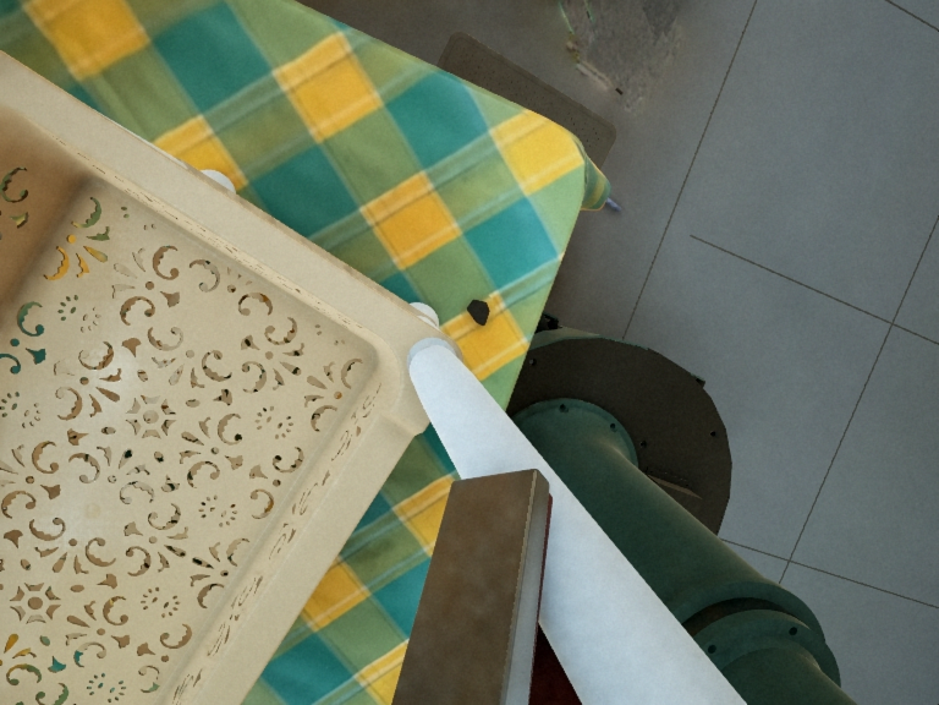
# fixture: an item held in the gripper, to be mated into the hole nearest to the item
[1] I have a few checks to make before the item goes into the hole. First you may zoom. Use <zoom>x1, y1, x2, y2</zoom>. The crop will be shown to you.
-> <zoom>370, 320, 550, 500</zoom>
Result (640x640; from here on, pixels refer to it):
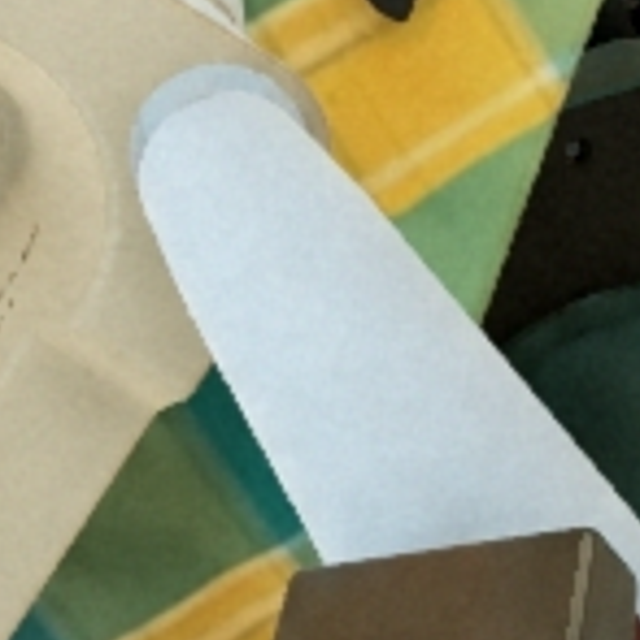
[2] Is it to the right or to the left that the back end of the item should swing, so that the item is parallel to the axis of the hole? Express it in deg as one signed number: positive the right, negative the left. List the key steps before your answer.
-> Leading end at (220,168)
50 mm back along its center line: (443,497)
If it were straight, that would be at (274,297)
The difference has a component of 176.9 px to the right
At about 15.96 px/mm, that's 176.9 / 15.96 = 11.1 mm
Its back end leans asin(11.1 / 50) = 13° that way, so its leading end points to the left
Answer: -13
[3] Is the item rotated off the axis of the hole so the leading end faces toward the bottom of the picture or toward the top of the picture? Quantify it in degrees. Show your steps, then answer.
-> Leading end at (220,168)
50 mm back along its center line: (443,497)
If it were straight, that would be at (274,297)
The difference has a component of 222.3 px toward the bottom of the picture
At about 15.54 px/mm, that's 222.3 / 15.54 = 14.3 mm
Its back end leans asin(14.3 / 50) = 17° that way, so its leading end points toward the top of the picture
Answer: Up, 17 degrees
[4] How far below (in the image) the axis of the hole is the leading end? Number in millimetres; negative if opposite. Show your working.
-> Leading end at (220,168), hole at (219,153)
Gap along the axis ≈ 5.1 mm
Pushed straight in, it lands at (217,159)
Its miss has a component of 6.3 px toward the bottom of the picture
Scale that way ≈ 10.81 px/mm
Offset = 6.3 / 10.81 = 0.6 mm
Answer: 0.6
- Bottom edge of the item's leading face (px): (214,244)
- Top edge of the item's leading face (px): (227,89)
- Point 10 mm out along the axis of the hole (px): (227,170)
